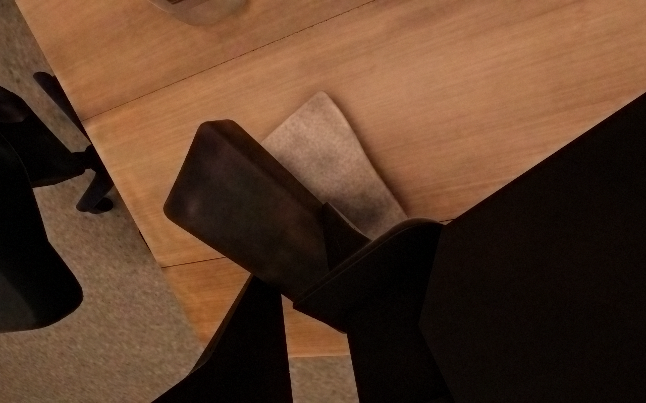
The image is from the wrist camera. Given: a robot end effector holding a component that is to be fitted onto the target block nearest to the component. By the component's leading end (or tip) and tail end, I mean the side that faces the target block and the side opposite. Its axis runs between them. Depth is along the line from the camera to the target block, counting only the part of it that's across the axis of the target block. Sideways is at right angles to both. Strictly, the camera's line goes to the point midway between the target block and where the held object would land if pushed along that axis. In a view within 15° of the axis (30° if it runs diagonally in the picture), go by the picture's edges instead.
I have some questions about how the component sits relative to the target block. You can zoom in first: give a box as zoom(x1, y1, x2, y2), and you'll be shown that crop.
zoom(130, 30, 480, 380)
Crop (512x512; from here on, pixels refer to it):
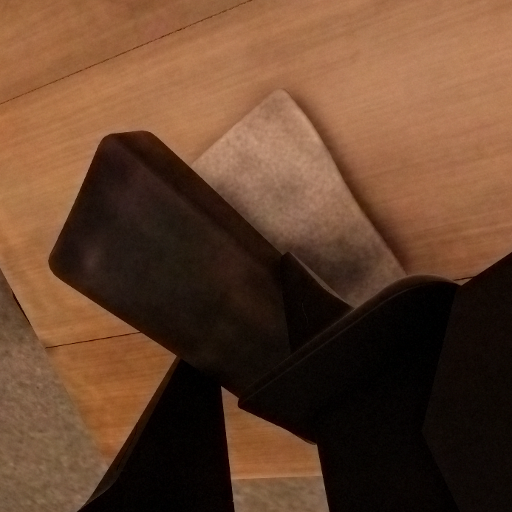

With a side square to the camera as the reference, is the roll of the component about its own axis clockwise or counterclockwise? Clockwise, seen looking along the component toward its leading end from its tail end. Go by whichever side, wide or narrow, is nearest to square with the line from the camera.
Clockwise

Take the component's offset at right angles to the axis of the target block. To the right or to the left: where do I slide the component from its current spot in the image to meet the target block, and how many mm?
To the right, 7.4 mm

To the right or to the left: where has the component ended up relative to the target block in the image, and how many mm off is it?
To the left, 7.4 mm

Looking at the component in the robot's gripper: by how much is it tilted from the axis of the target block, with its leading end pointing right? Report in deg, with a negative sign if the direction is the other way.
-11

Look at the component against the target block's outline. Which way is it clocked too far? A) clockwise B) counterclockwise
B

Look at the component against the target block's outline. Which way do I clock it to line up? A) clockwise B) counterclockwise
A

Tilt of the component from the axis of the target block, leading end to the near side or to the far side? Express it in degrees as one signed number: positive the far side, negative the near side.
-3

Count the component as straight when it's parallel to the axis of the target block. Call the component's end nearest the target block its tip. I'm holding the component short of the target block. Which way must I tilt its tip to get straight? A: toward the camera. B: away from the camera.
B

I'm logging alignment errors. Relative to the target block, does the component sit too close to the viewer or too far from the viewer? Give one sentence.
It sits too far from the viewer.

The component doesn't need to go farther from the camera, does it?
No, it doesn't.
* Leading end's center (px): (246, 293)
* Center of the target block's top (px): (293, 236)
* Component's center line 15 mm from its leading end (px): (241, 315)
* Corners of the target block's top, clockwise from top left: (168, 180), (284, 82), (418, 291), (299, 351)
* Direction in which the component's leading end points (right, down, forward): [-0.01, -0.43, 0.90]
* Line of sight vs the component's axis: 34°
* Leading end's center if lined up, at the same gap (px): (284, 257)
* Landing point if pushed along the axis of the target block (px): (261, 266)
